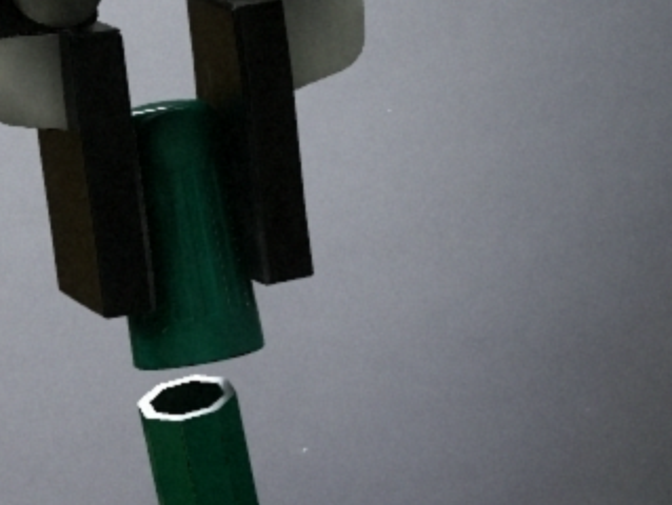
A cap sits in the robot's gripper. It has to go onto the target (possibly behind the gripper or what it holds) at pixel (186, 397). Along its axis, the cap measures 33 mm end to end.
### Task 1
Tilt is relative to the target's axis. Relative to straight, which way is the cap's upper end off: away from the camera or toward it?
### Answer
Its upper end is off away from the camera.
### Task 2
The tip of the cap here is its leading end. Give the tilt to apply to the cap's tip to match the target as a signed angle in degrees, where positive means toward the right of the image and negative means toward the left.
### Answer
+2°
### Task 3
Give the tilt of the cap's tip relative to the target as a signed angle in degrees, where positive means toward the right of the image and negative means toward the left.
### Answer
-2°
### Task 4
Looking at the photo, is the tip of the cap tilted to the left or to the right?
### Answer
To the left.
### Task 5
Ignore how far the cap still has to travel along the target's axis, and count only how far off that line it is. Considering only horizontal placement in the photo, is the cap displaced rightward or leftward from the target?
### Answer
It's displaced rightward.
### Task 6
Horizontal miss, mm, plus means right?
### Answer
3 mm
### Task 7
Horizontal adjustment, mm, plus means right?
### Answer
-3 mm
